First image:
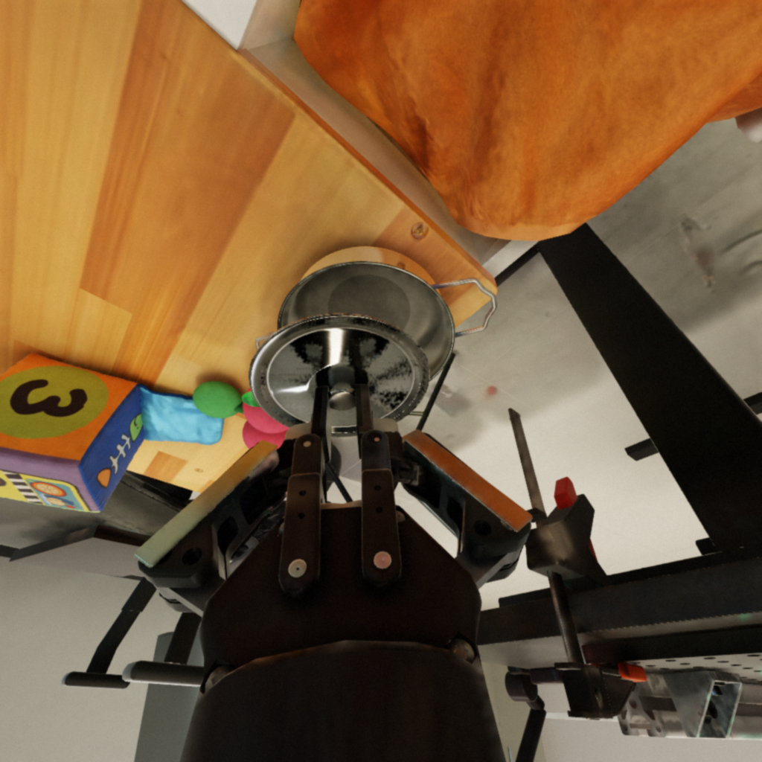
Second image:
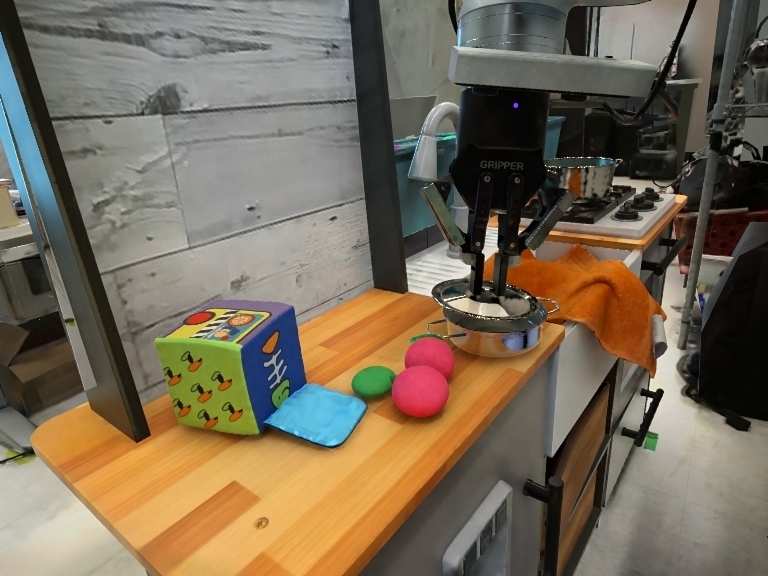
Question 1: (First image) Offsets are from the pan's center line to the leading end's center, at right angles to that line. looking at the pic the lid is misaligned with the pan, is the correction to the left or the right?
to the right
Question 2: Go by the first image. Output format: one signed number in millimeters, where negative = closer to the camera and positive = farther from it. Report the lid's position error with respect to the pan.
16.4
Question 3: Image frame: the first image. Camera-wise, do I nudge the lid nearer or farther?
nearer
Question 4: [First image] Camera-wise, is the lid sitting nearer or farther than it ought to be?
farther
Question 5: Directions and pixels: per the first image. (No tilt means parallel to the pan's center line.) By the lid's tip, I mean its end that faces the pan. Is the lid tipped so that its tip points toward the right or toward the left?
Its tip points toward the left.
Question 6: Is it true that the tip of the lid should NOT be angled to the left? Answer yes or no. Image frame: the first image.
yes
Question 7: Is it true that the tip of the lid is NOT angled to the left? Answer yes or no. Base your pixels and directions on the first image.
no
